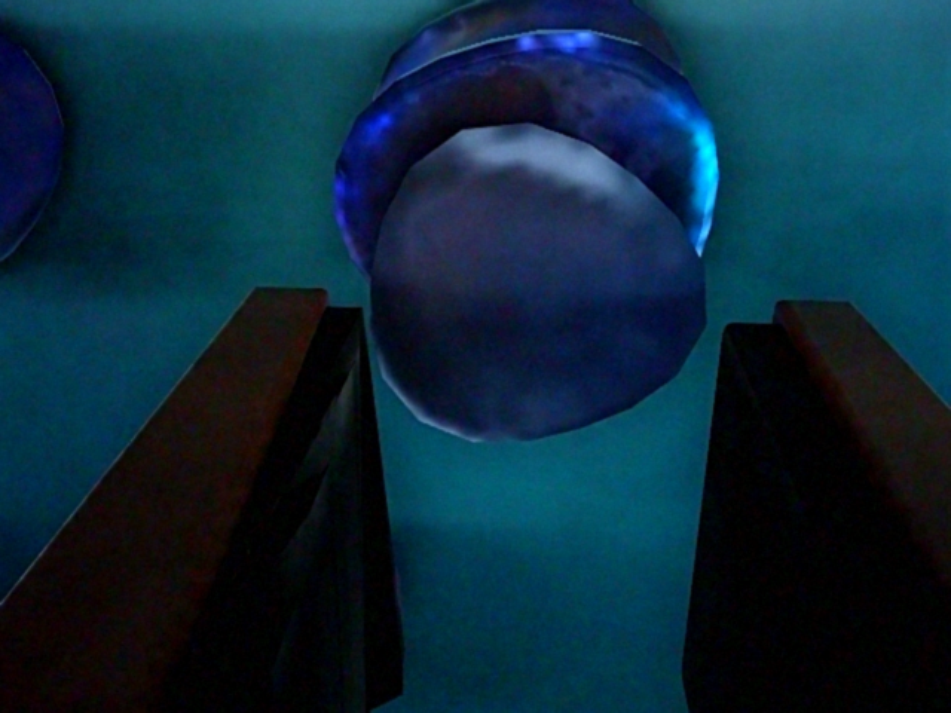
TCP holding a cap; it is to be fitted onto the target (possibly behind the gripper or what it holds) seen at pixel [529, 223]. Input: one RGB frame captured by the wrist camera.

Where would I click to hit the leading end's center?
[528, 291]
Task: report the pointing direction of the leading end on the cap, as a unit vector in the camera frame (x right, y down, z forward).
[0.03, -0.43, 0.90]
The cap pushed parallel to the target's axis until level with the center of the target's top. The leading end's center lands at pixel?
[529, 275]
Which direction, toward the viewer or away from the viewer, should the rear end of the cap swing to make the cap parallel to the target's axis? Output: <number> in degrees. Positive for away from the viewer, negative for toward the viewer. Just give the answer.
0
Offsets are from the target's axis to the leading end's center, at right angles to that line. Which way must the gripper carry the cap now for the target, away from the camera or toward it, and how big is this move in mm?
Toward the camera, 3.4 mm.
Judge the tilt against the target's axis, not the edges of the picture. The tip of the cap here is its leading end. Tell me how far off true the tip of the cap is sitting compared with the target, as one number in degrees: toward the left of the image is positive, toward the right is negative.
2°
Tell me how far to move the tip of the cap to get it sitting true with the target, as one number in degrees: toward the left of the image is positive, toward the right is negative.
-2°
